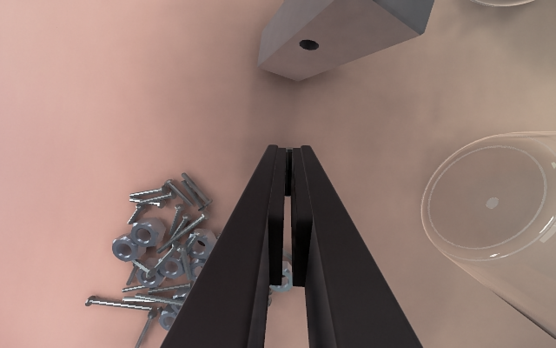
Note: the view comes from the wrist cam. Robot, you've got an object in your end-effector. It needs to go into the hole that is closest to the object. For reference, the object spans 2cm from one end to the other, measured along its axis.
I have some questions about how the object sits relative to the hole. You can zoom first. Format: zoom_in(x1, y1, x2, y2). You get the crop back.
zoom_in(180, 0, 440, 260)
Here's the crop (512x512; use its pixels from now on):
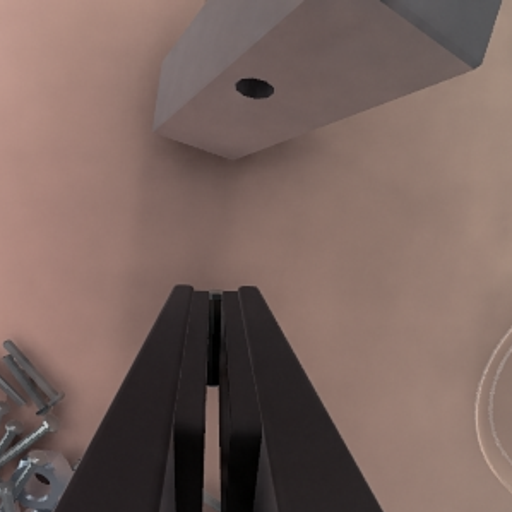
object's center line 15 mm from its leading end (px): (213, 361)
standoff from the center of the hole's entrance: 35 mm
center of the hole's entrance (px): (254, 88)
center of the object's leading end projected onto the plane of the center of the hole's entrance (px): (252, 100)

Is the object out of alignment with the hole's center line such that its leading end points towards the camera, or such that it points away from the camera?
away

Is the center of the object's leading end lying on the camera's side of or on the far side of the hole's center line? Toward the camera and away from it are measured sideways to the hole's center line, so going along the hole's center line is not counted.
far side
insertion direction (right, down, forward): [0.18, -0.96, -0.22]
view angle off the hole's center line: 66°

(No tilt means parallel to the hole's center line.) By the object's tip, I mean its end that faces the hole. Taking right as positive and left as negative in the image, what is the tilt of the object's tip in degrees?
-10°

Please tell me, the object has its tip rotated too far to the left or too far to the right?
Too far to the left.
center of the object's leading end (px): (215, 288)
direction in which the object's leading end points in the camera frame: [0.03, -1.00, -0.04]

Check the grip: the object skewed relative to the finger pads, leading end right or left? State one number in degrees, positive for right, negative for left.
0
